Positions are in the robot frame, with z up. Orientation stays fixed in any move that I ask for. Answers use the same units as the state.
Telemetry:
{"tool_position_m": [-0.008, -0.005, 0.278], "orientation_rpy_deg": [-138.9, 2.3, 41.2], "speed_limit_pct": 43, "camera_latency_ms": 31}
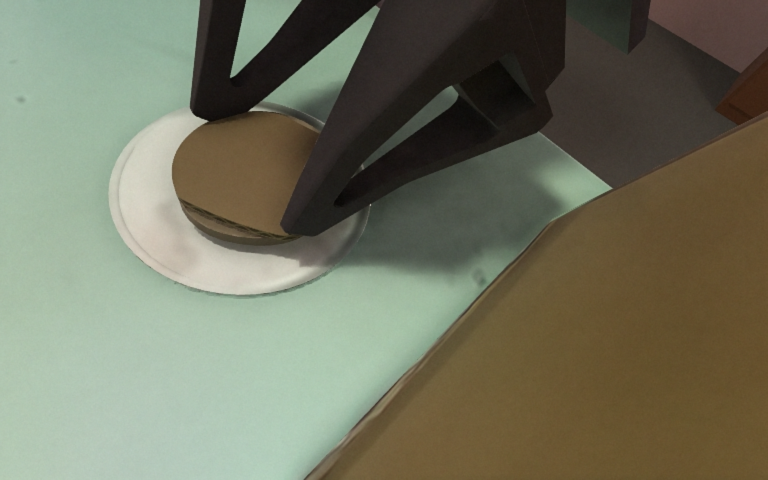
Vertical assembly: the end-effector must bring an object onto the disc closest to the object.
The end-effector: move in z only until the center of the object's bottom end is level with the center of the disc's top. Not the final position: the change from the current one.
[0.000, 0.000, -0.002]
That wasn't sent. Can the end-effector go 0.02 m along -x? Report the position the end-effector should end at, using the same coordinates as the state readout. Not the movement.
[-0.028, -0.005, 0.278]
